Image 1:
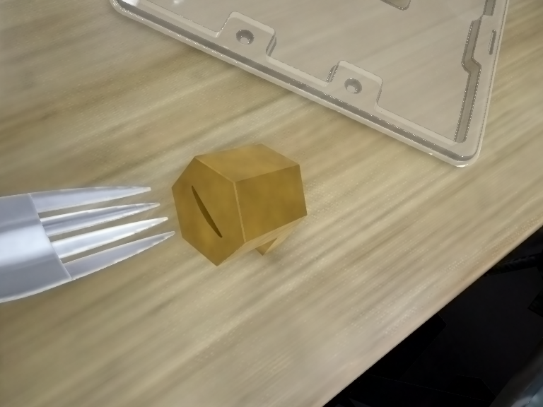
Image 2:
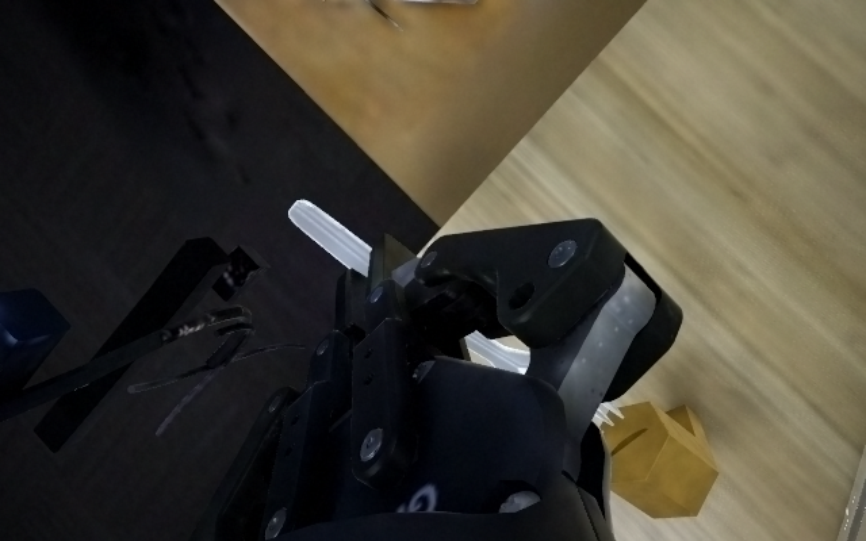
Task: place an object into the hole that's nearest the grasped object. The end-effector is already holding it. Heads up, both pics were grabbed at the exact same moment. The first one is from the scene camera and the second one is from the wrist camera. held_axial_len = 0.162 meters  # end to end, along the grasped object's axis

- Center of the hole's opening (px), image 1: [205, 212]
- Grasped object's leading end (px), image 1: [163, 210]
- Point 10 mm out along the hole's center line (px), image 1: [183, 219]
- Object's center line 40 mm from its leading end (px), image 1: [30, 244]
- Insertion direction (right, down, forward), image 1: [0.64, -0.24, 0.73]
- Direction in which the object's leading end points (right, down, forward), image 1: [0.61, -0.19, 0.77]
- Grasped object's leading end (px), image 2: [608, 429]
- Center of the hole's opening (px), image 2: [626, 442]
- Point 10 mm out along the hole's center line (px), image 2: [612, 431]
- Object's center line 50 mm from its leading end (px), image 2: [532, 376]
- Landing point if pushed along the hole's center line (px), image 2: [637, 450]
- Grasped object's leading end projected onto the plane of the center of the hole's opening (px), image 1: [210, 196]

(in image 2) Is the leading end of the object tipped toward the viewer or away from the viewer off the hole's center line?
Away

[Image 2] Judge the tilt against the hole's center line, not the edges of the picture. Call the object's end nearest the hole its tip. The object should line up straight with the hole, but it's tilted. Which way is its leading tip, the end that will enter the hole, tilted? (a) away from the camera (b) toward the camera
a

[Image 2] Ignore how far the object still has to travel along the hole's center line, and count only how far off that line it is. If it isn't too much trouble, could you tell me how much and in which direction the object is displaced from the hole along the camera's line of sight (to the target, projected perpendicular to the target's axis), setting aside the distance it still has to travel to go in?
8.0 mm toward the camera

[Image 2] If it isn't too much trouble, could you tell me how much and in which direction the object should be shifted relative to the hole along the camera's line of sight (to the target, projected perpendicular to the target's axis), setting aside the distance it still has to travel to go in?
8.0 mm away from the camera

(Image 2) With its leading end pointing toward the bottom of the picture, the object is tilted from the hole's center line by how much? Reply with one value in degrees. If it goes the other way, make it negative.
-1

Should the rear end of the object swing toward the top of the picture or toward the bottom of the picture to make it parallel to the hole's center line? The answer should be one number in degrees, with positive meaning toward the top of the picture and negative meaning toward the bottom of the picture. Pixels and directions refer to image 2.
1

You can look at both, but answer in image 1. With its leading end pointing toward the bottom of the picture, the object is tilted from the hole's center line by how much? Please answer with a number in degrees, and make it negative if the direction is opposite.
2

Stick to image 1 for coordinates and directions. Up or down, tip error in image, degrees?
Down 2°
